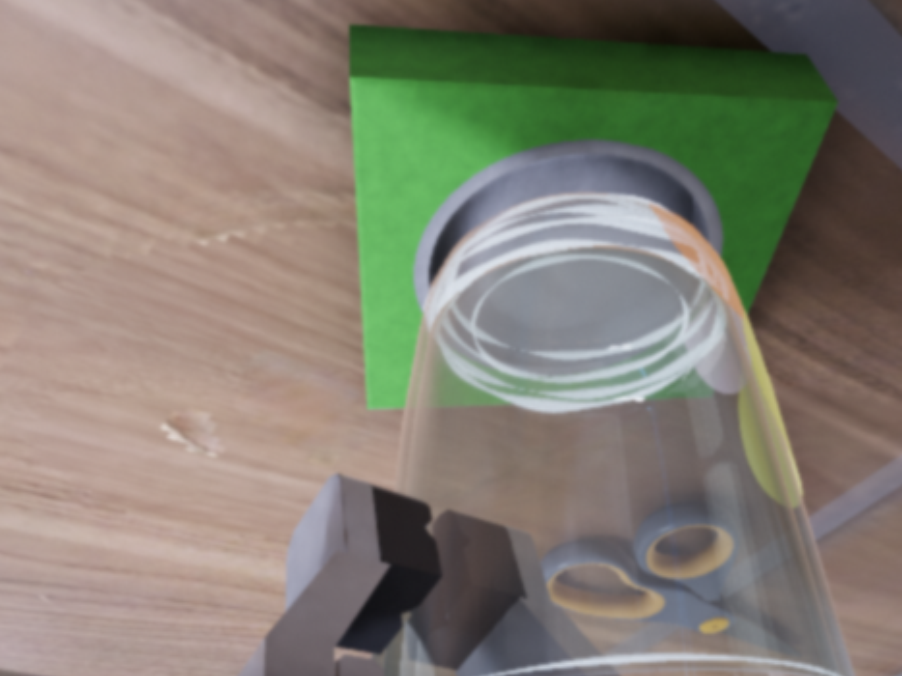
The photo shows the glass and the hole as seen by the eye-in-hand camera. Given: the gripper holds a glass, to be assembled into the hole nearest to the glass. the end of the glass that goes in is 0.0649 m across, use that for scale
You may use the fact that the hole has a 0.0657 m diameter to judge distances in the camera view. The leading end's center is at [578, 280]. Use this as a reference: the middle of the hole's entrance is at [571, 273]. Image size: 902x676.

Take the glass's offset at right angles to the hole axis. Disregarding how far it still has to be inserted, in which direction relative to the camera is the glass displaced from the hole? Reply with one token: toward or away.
toward
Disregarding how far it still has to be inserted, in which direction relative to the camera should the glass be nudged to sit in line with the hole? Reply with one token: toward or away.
away
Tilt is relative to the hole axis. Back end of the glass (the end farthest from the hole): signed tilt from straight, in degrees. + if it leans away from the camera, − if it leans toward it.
8°
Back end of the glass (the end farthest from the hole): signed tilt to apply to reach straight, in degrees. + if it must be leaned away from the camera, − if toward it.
-8°
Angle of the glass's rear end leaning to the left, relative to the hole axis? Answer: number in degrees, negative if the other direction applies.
8
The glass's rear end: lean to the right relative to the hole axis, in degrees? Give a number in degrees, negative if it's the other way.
-8
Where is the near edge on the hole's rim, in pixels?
[542, 158]
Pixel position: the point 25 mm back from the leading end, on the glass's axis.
[586, 379]
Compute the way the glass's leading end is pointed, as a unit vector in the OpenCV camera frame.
[-0.06, -0.86, 0.50]
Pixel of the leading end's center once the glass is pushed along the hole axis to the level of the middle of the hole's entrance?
[568, 240]
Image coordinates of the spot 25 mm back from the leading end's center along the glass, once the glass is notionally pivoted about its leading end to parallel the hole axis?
[600, 367]
